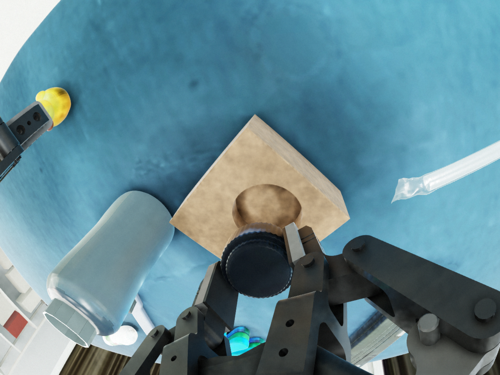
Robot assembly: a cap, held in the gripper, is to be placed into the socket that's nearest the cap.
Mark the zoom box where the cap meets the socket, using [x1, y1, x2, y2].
[170, 150, 360, 340]
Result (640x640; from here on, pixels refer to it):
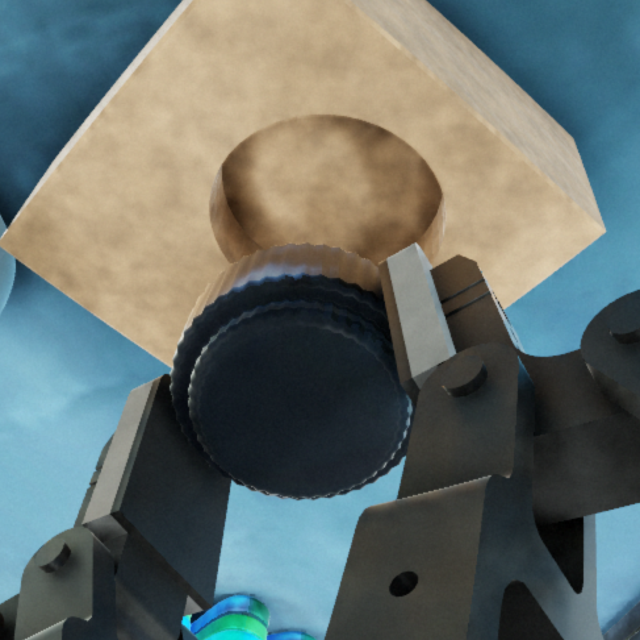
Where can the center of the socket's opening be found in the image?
(326, 220)
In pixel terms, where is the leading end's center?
(304, 353)
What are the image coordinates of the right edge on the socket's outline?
(444, 236)
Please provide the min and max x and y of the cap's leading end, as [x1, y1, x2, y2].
[185, 241, 425, 452]
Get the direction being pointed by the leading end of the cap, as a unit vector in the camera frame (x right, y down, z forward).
[0.09, -0.21, 0.97]
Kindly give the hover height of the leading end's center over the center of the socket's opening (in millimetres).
18
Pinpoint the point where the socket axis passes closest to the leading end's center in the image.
(317, 285)
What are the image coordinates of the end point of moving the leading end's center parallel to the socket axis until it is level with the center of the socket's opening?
(314, 286)
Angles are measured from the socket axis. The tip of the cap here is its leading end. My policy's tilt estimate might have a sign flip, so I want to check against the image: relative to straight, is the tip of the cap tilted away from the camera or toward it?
The tip is tilted away from the camera.
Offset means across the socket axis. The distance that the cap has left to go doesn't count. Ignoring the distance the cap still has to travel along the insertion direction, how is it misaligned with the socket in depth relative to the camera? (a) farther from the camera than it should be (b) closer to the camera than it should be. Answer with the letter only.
a
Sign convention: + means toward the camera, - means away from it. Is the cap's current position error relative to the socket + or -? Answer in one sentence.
The error is -.
